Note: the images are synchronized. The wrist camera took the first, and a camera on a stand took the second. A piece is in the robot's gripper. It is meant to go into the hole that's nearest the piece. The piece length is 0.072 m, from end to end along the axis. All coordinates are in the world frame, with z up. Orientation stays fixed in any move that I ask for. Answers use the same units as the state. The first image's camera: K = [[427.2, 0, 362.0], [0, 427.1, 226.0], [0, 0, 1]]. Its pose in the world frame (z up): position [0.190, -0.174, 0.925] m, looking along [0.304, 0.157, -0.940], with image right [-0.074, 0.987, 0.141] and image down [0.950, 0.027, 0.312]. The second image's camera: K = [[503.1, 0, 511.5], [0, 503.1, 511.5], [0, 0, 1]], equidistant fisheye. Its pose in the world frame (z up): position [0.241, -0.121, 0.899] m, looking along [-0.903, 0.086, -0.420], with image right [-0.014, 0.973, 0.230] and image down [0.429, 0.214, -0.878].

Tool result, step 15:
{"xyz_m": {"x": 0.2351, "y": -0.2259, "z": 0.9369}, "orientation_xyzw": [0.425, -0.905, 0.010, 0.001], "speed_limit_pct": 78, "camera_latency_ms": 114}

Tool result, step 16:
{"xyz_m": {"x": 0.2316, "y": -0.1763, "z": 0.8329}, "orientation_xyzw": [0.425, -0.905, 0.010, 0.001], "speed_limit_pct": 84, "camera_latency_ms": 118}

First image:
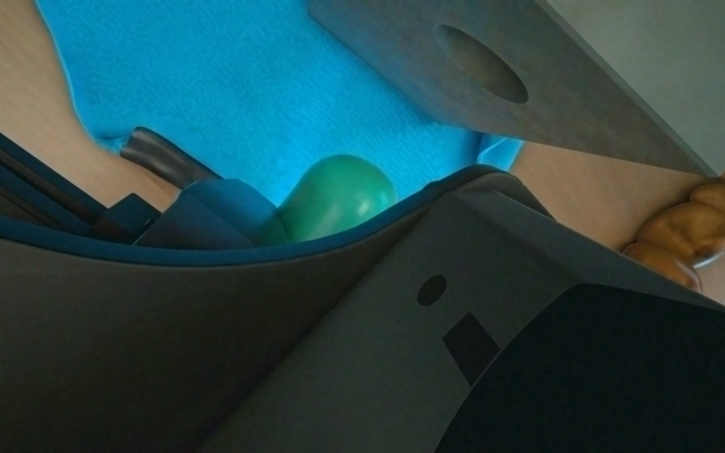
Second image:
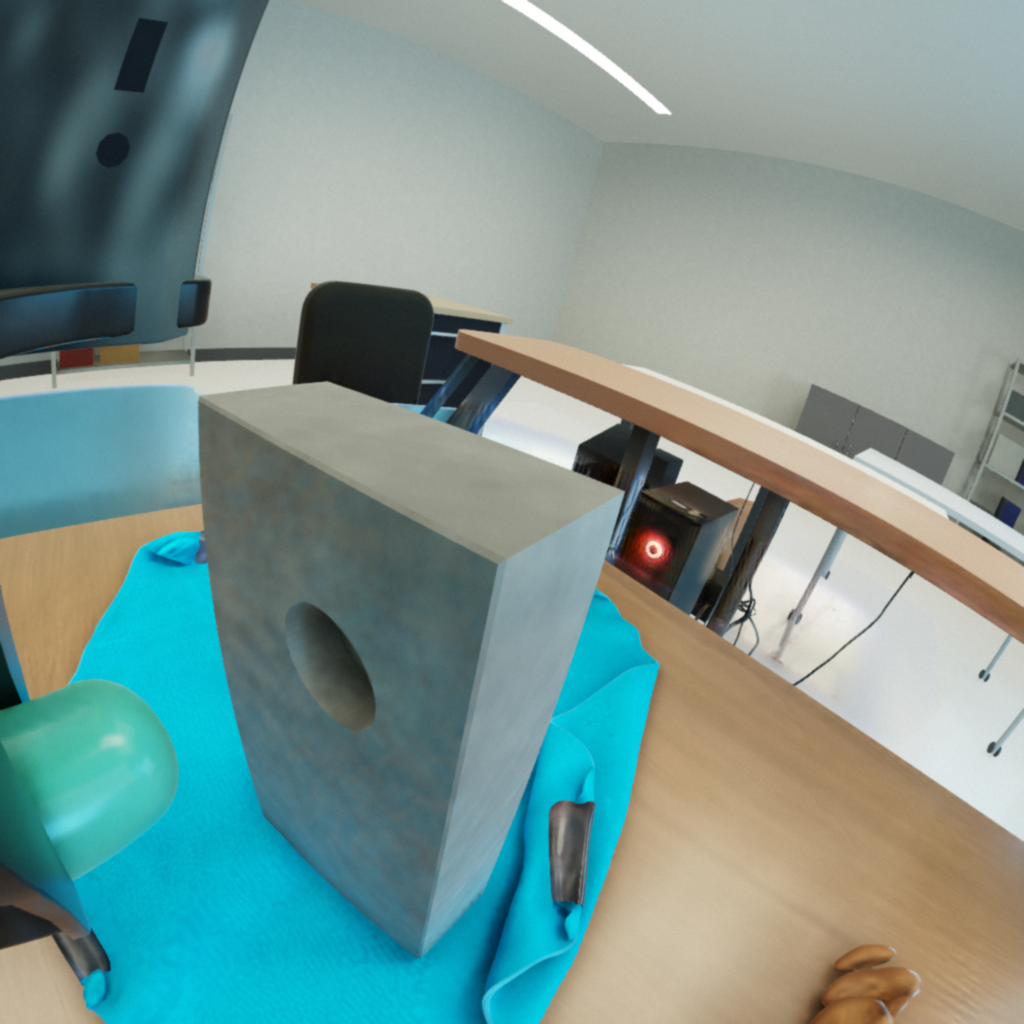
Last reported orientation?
[0.425, -0.905, 0.010, 0.001]
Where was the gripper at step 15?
{"x": 0.2351, "y": -0.2259, "z": 0.9369}
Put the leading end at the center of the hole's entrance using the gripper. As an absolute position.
{"x": 0.2092, "y": -0.1588, "z": 0.8335}
